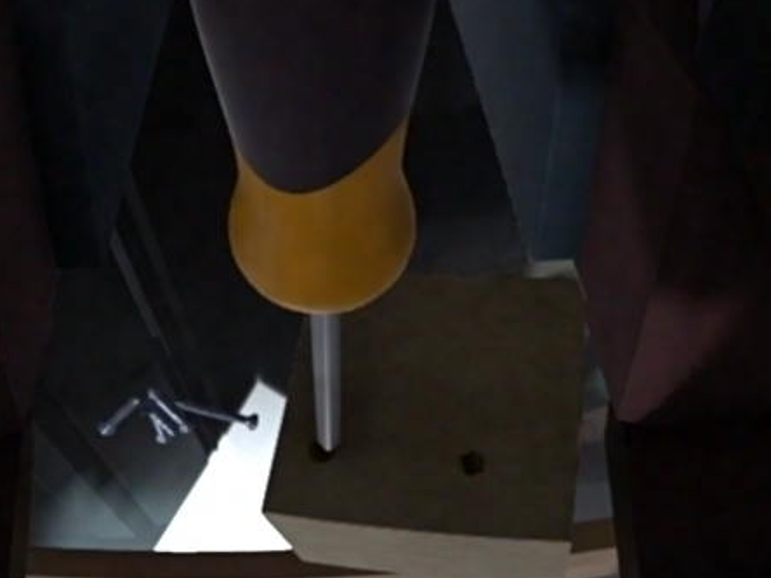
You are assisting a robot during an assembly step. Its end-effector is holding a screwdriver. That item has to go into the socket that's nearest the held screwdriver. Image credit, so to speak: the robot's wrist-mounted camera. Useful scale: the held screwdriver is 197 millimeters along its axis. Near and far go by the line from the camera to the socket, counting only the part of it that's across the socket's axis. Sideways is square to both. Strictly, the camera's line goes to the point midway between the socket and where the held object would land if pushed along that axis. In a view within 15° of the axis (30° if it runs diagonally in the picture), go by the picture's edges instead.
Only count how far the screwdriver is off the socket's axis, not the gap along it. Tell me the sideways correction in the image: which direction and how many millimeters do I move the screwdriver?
Left, 1.8 mm

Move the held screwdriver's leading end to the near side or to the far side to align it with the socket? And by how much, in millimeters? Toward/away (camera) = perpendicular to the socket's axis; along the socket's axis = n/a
0.9 mm to the far side

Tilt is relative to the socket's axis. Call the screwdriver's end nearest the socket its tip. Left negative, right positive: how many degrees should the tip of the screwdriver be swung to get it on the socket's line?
9.3°
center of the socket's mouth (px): (322, 449)
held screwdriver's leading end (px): (329, 447)
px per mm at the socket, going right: 4.2
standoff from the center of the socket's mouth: 1.7 mm
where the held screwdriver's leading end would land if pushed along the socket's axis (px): (330, 449)
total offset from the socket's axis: 2.1 mm
